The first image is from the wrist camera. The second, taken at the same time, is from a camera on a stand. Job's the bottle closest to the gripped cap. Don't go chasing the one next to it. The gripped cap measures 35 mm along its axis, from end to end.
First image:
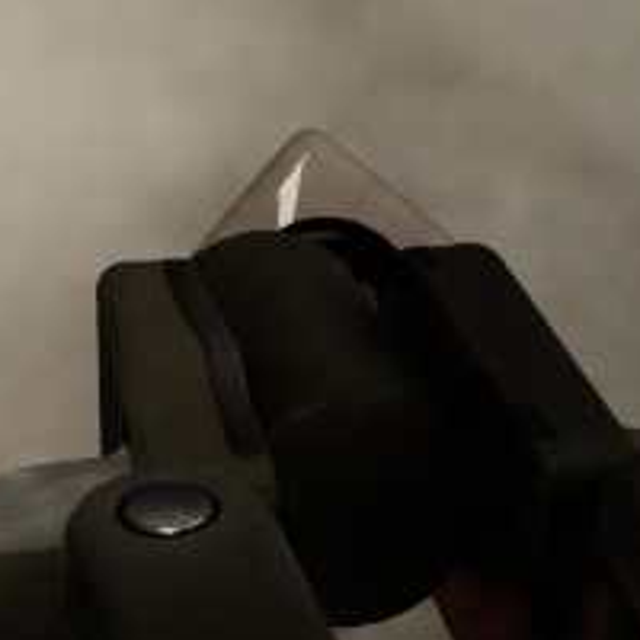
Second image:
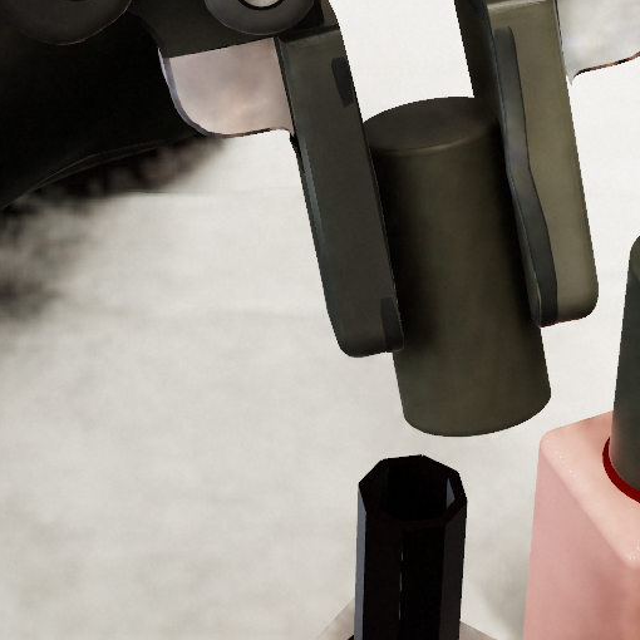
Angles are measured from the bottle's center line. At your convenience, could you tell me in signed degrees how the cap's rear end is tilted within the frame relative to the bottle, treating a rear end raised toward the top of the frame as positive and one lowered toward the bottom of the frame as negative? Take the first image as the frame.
-20°
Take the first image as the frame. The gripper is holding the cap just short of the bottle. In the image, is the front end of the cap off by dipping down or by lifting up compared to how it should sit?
up
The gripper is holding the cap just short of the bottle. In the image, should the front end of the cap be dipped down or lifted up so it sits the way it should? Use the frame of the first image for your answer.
down
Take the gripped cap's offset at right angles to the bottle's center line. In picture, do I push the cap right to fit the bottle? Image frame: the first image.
Yes
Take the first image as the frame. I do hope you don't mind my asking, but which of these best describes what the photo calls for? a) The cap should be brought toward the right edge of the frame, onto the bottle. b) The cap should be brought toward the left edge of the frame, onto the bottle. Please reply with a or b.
a
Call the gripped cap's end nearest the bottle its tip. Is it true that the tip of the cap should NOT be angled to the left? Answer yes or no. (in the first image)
yes
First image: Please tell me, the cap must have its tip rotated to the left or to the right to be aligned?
To the right.
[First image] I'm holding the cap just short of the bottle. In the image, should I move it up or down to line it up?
up
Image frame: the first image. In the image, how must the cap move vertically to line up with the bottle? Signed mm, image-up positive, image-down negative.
+1.8 mm
